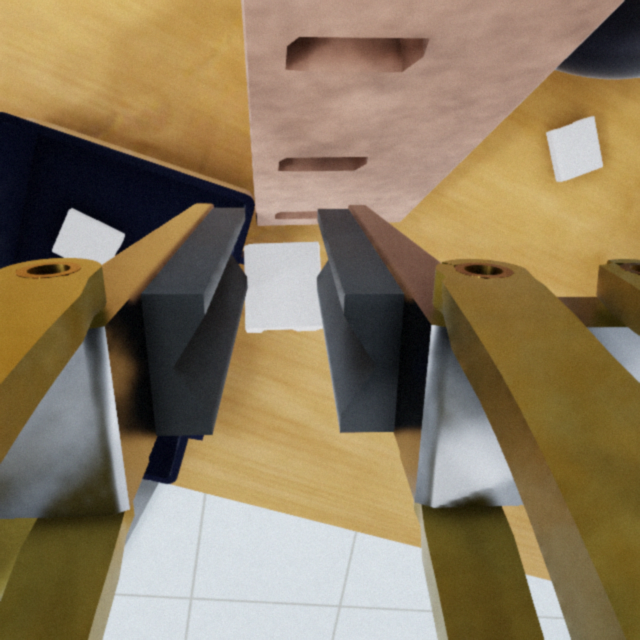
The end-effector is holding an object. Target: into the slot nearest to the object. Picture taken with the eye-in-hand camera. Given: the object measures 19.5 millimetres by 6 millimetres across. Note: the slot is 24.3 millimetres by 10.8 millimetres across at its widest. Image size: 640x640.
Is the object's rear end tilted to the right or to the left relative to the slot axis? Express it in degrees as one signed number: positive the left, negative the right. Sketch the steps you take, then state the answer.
Leading end at (282, 246)
20 mm back along its center line: (284, 321)
If it were straight, that would be at (285, 323)
The difference has a component of 0.7 px to the left
At about 3.91 px/mm, that's 0.7 / 3.91 = 0.2 mm
Its rear end leans asin(0.2 / 20) = 1° that way, so its leading end points to the right
Answer: 1
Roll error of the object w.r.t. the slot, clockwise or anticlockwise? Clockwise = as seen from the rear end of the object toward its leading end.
Anticlockwise
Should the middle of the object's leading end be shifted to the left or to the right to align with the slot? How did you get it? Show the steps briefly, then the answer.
Leading end at (282, 246), slot at (323, 164)
Gap along the axis ≈ 23.3 mm
Pushed straight in, it lands at (278, 159)
Its miss has a component of 44.4 px to the left
Scale that way ≈ 3.72 px/mm
Offset = 44.4 / 3.72 = 11.9 mm
Answer: Right
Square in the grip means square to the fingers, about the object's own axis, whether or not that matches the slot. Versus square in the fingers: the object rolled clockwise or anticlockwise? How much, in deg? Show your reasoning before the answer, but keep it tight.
Across its leading end, its midline runs from (245, 248) to (319, 245)
Square in the fingers, that would run from (244, 247) to (319, 246)
So it's rolled about 2° anticlockwise
Answer: 2 degrees anticlockwise
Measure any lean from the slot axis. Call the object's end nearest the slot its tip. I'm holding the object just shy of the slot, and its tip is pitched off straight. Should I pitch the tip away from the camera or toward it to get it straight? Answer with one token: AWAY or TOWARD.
TOWARD
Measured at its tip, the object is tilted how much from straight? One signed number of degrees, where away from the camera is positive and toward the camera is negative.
+9°
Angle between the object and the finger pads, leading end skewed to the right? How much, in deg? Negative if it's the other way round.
-1
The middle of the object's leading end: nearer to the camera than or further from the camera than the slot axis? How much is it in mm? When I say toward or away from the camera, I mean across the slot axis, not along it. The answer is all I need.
5.0 mm nearer
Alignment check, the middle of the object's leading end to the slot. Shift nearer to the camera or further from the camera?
Further
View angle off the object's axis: 70 degrees
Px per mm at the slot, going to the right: 3.7
